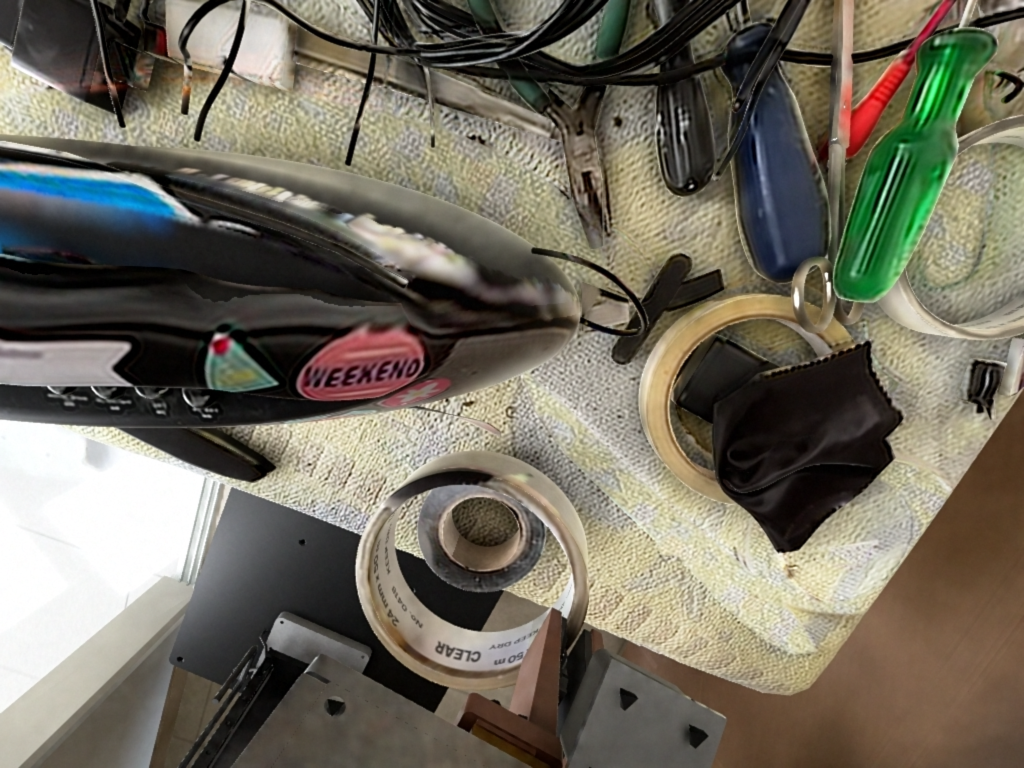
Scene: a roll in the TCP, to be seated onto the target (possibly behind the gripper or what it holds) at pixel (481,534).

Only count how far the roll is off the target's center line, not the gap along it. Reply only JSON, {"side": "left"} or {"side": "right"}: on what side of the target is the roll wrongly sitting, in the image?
{"side": "right"}
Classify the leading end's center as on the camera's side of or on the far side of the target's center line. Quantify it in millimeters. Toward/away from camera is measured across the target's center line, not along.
12.6 mm to the camera's side
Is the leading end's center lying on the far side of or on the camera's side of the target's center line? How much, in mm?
12.6 mm to the camera's side
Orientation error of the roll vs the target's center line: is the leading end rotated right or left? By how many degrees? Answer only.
5° right
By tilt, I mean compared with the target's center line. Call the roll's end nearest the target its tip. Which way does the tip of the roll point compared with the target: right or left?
Right
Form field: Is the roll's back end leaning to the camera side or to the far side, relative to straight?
The back end leans 5° to the camera side.
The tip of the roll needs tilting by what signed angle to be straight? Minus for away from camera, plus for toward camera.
+5°
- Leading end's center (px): (482, 548)
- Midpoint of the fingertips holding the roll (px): (561, 648)
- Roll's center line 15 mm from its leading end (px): (476, 565)
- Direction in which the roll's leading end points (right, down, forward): [0.12, -0.14, 0.98]
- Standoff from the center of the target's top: 30.9 mm
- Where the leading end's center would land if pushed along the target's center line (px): (488, 513)
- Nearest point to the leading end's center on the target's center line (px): (473, 571)
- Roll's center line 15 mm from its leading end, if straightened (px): (478, 569)
